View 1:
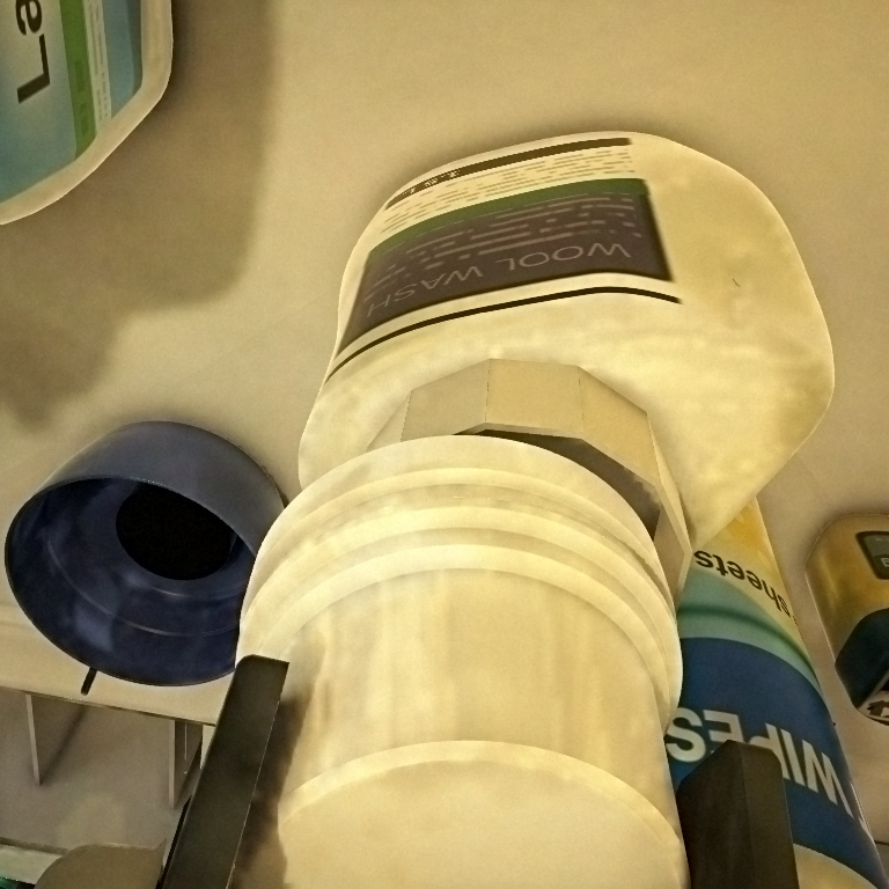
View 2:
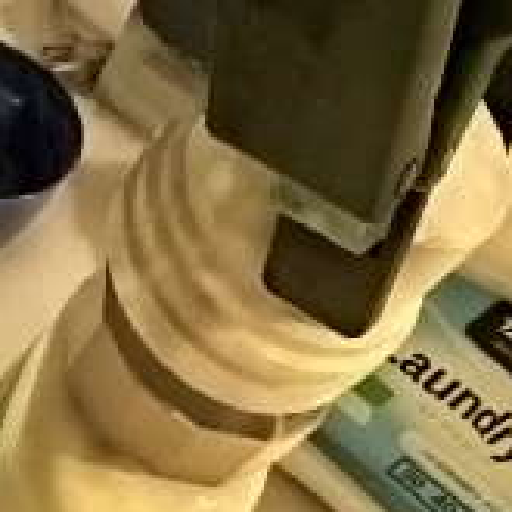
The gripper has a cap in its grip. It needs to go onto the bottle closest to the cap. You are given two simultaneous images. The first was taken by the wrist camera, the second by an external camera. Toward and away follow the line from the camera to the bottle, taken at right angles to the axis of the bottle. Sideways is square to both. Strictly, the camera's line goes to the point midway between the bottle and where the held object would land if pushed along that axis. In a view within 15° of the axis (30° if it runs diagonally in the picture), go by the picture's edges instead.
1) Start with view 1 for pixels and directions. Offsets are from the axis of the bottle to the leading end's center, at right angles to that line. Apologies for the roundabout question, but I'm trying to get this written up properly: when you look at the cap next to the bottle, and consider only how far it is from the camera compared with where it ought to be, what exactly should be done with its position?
Move it closer to the camera

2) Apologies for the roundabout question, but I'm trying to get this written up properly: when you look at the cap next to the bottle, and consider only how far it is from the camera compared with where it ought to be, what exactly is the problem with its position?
It's too far from the camera

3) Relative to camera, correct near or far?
Near

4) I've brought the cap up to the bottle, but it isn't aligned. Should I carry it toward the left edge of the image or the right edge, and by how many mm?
The right edge, 10 mm

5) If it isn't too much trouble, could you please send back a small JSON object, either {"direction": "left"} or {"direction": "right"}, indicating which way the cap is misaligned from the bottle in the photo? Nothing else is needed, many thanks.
{"direction": "left"}

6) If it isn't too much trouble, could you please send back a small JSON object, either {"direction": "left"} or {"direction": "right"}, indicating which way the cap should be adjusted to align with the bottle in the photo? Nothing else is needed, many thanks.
{"direction": "right"}

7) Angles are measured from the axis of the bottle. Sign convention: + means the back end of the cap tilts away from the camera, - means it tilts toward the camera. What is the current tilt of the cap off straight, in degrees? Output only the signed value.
-3

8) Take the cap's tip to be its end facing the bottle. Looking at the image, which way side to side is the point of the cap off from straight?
Left

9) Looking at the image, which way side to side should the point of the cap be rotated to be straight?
Right

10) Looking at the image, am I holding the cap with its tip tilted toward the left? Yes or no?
Yes
